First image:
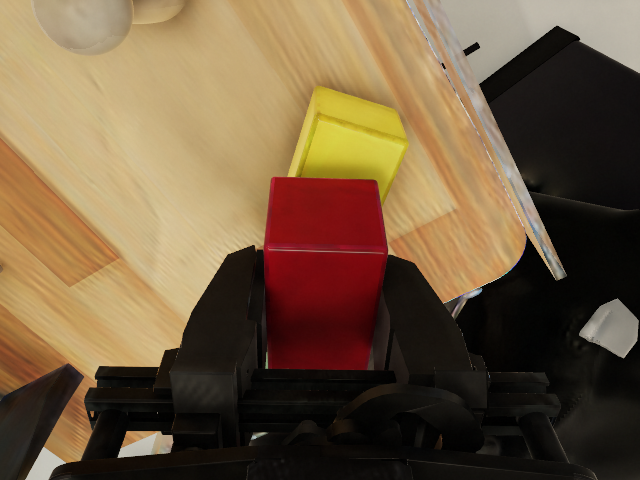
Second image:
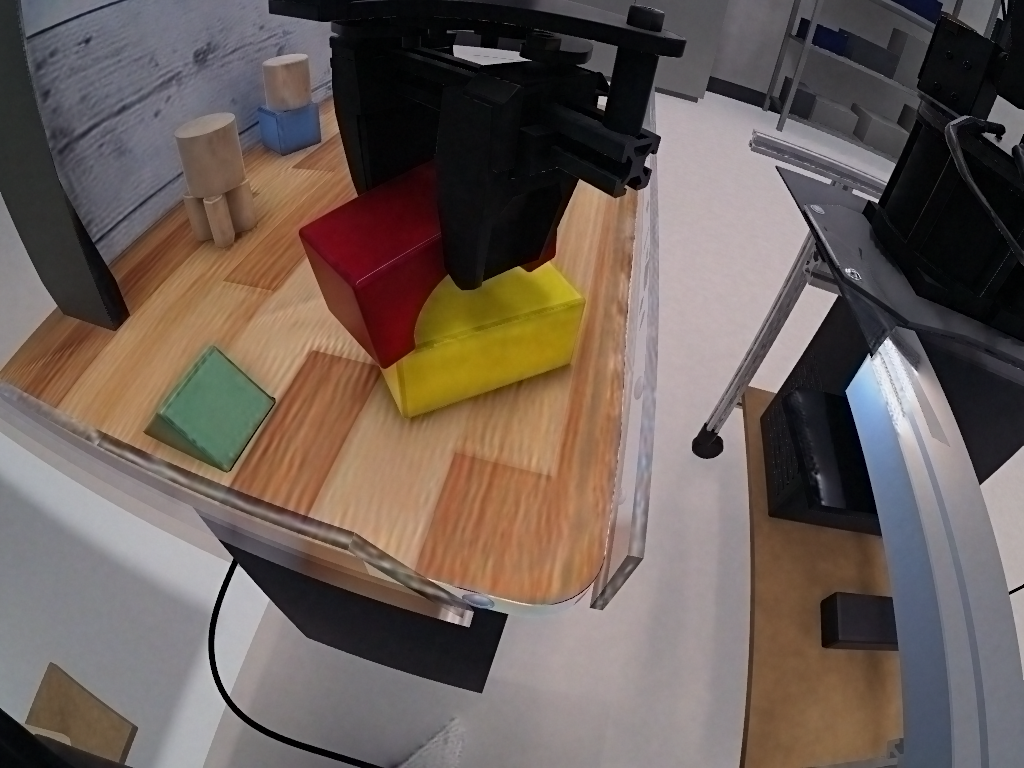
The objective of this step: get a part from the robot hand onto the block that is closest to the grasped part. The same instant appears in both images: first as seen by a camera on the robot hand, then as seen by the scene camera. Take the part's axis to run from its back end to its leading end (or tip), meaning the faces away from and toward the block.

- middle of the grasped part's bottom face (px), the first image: [319, 255]
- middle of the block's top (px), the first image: [331, 216]
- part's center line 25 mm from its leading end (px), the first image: [320, 317]
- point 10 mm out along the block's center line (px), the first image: [332, 233]
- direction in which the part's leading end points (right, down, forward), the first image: [-0.01, -0.66, 0.75]
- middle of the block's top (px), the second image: [477, 293]
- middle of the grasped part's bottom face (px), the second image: [444, 281]
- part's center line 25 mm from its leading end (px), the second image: [432, 210]
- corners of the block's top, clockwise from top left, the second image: [365, 290], [541, 248], [589, 299], [396, 355]
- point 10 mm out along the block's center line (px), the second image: [479, 266]
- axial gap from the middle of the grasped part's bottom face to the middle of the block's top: 7 mm
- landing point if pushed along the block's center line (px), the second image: [444, 301]
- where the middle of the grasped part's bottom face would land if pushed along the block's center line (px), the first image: [319, 243]

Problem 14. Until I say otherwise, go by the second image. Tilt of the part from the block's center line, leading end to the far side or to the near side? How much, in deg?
far side, 6 degrees

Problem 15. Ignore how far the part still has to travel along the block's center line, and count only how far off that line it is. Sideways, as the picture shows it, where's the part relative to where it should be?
Too far left

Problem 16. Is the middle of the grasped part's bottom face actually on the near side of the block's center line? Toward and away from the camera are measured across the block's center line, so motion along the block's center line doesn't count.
yes

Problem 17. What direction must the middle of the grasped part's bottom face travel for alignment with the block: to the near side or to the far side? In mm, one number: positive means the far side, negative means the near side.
4

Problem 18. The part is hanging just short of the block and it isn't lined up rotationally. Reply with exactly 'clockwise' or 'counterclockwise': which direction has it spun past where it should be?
counterclockwise

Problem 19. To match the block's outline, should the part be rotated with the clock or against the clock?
with
